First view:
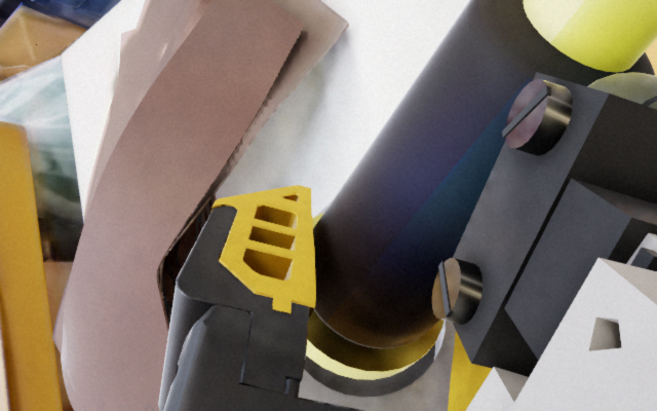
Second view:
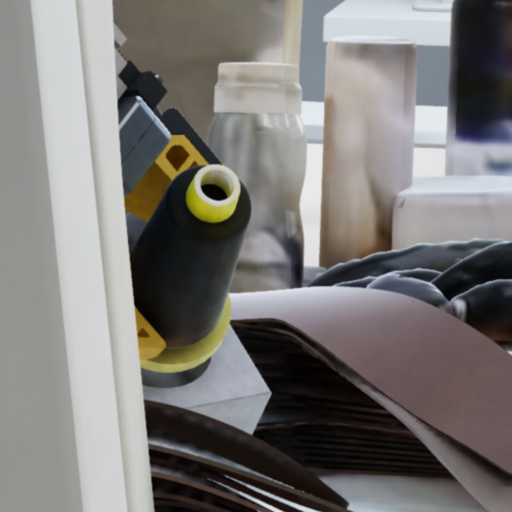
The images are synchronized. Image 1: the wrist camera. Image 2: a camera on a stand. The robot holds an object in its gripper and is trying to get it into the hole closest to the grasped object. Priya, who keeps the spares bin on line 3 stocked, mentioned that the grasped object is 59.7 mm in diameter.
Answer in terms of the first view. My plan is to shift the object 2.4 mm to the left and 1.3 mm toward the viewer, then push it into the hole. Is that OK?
Not yet. That move goes the wrong way. Tilt the object's rear end 20 degrees to the left and 2 degrees toward the viewer, pivoting on its leading end. Shift the object 2.4 mm to the right and 1.3 mm toward the viewer. Then slide it straight in.
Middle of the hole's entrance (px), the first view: (364, 313)
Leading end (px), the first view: (357, 292)
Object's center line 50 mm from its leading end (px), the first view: (418, 220)
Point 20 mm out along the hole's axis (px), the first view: (364, 292)
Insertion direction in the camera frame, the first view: [0.05, 0.54, 0.84]
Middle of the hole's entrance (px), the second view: (148, 337)
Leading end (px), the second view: (162, 311)
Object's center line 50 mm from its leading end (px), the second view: (183, 264)
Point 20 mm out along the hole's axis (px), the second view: (160, 307)
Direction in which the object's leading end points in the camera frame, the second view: [-0.16, 0.41, 0.90]
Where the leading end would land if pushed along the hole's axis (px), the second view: (152, 335)
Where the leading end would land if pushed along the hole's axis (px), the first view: (357, 309)
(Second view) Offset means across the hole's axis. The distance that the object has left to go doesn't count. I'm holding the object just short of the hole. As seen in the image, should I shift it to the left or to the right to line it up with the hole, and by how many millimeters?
To the left, 1.6 mm
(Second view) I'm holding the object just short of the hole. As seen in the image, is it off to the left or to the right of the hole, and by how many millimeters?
To the right, 1.6 mm
